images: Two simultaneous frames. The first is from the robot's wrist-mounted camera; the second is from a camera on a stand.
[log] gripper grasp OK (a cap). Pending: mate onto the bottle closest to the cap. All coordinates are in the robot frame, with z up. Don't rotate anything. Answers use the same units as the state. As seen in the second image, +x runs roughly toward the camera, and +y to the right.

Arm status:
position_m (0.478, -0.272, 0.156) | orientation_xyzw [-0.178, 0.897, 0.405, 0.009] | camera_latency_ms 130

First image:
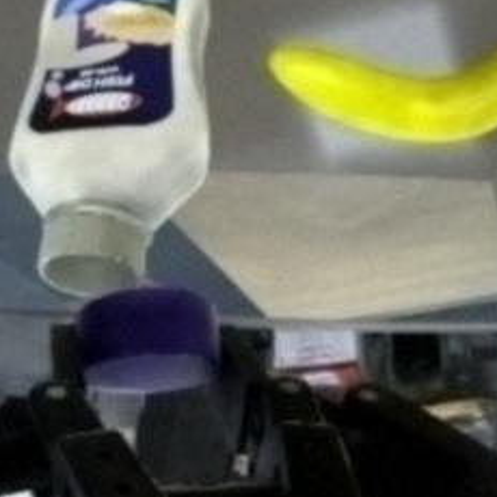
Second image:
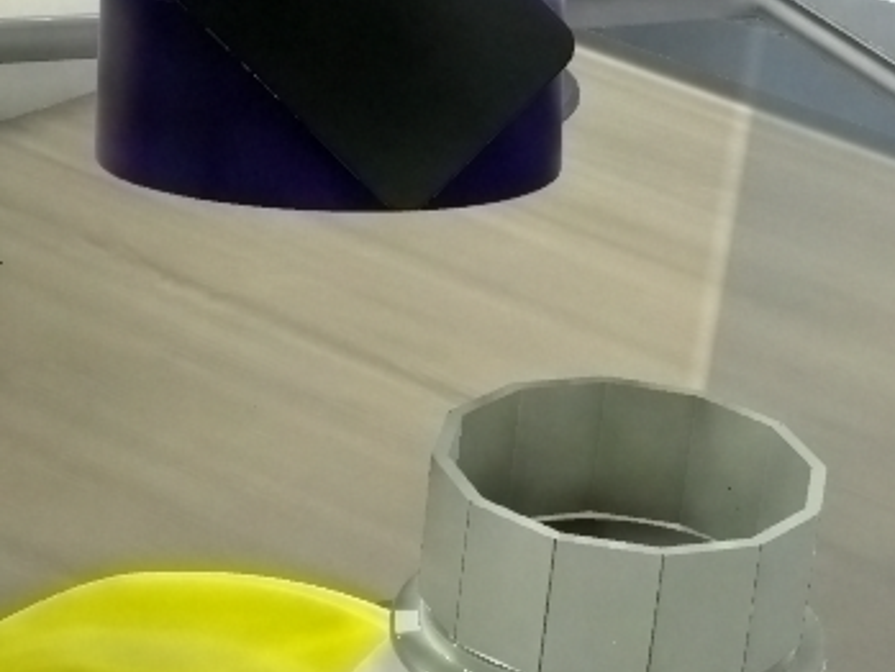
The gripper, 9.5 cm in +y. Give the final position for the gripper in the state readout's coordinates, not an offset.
(0.478, -0.177, 0.156)
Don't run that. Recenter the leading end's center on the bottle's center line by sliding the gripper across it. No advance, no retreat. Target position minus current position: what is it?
(0.007, 0.031, 0.000)
